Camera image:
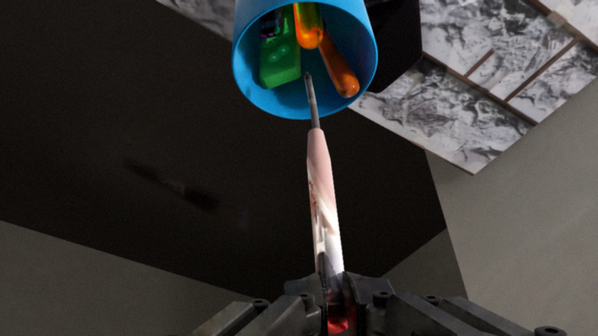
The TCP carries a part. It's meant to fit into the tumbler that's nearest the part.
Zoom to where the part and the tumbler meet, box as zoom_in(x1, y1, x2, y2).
zoom_in(150, 0, 390, 240)
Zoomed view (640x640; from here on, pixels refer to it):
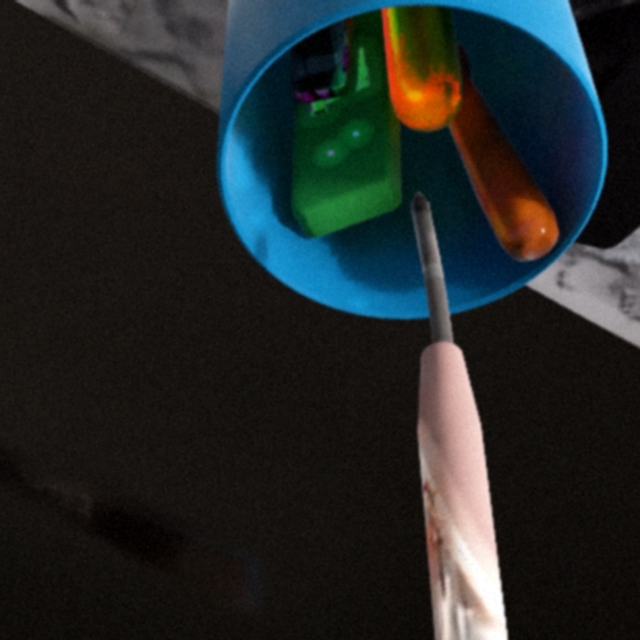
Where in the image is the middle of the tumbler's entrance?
[412, 174]
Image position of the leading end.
[418, 194]
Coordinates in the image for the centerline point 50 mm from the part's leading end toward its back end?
[433, 347]
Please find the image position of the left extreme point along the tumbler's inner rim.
[227, 194]
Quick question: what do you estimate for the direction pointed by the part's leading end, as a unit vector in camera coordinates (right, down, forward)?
[-0.05, -0.71, 0.71]
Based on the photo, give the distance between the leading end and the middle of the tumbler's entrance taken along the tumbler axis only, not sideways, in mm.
2 mm
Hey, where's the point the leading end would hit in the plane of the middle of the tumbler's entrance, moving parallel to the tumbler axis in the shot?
[417, 188]
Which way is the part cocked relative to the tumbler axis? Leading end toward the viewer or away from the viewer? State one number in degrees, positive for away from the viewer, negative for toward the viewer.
1
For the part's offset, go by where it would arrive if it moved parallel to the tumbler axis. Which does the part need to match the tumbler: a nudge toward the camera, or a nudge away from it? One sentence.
It needs a nudge toward the camera.
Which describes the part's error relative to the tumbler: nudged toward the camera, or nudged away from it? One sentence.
It's nudged away from the camera.
